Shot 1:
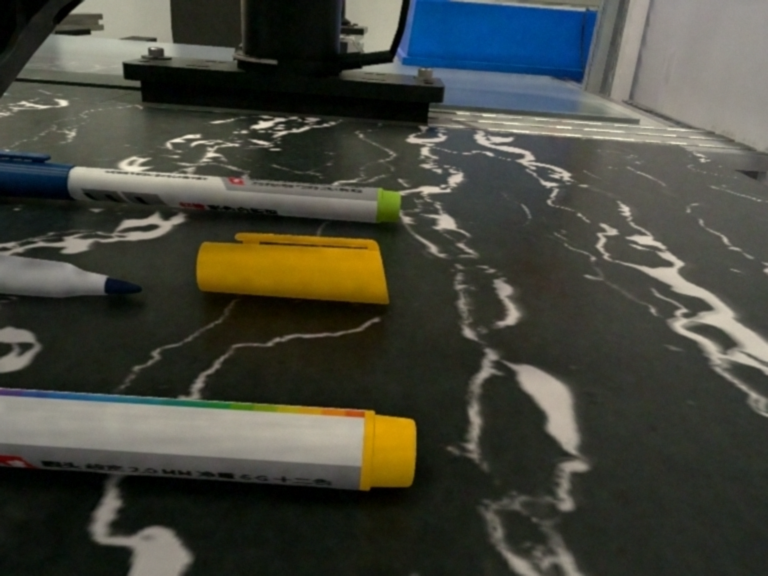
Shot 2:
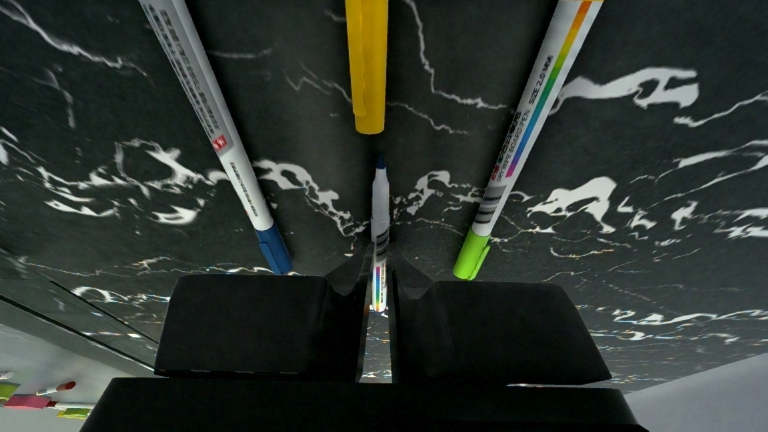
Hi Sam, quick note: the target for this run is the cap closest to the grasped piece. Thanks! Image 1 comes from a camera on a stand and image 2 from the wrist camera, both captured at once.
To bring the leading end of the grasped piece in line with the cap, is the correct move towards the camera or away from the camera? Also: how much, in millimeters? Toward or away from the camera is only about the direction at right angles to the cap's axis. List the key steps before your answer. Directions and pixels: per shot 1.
Shot 1: leading end at (142, 289), cap at (203, 266)
Shot 2: leading end at (381, 152), cap at (369, 128)
Let g be the gap along the axis, d the offset away from shot 1's camera, and s the offset downward in shot 1
s ≈ 5.9 mm
In shot 1 it looks 12.5 mm out along the axis: 0.97 g - 0.25 d + 0.01 s = 12.5
In shot 2 it looks 4.7 mm across the axis (right is positive): -0.88 d + 0.47 s = 4.7
Solving: g = 12.3 mm, d = -2.2 mm
Answer: away, 2.2 mm
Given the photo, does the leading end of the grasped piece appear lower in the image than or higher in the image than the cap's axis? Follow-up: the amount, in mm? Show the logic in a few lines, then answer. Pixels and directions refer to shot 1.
Leading end at (142, 289), cap at (203, 266)
Gap along the axis ≈ 12.3 mm
Pushed straight in, it lands at (198, 292)
Its miss has a component of 26.4 px down in the image
Scale that way ≈ 4.52 px/mm
Offset = 26.4 / 4.52 = 5.8 mm
Answer: lower, 5.8 mm
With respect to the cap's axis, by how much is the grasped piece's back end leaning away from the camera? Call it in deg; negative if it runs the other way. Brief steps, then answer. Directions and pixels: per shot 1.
Leading end at (142, 289)
20 mm back along its center line: (49, 279)
If it were straight, that would be at (49, 284)
The difference has a component of 0.9 px towards the camera
At about 2.31 px/mm, that's 0.9 / 2.31 = 0.4 mm
Its back end leans asin(0.4 / 20) = 1° that way, so its leading end points away from the camera
Answer: -1
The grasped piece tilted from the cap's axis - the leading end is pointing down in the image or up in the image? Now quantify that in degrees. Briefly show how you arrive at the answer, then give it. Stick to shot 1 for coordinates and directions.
Leading end at (142, 289)
20 mm back along its center line: (49, 279)
If it were straight, that would be at (49, 284)
The difference has a component of 4.7 px up in the image
At about 4.59 px/mm, that's 4.7 / 4.59 = 1.0 mm
Its back end leans asin(1.0 / 20) = 3° that way, so its leading end points down in the image
Answer: down, 3 degrees
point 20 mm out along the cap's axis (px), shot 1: (112, 261)
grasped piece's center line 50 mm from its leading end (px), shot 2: (380, 233)
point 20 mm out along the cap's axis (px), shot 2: (371, 172)
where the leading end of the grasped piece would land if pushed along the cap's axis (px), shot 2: (381, 124)
